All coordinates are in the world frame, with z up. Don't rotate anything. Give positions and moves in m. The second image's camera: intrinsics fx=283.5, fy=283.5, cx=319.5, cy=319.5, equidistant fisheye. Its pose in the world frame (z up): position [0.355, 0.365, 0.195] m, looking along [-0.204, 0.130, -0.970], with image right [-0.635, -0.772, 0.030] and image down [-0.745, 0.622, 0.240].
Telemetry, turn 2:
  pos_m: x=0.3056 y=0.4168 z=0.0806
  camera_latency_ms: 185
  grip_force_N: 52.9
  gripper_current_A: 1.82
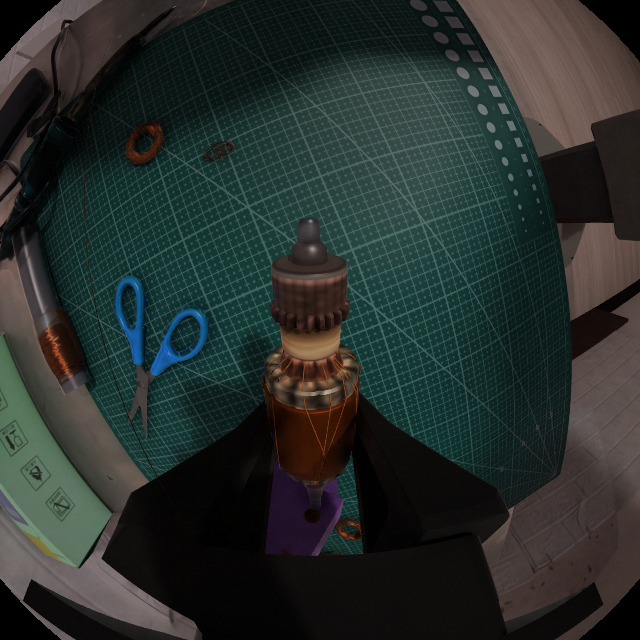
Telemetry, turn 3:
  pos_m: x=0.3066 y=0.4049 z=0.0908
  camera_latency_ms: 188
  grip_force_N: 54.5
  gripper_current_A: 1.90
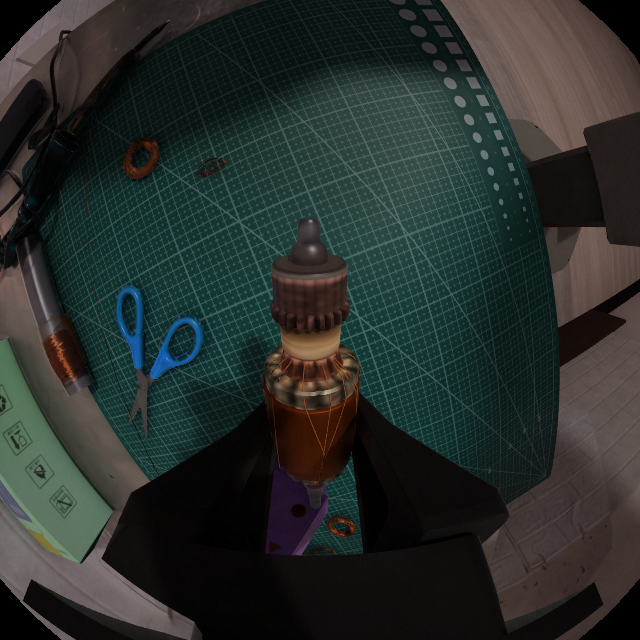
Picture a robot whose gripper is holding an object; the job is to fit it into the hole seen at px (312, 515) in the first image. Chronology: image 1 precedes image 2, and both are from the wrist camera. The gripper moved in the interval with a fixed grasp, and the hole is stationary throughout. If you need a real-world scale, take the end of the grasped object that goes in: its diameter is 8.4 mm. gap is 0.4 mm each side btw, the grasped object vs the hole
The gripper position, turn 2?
x=0.3056 y=0.4168 z=0.0806
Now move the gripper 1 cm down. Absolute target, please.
x=0.3066 y=0.4049 z=0.0808
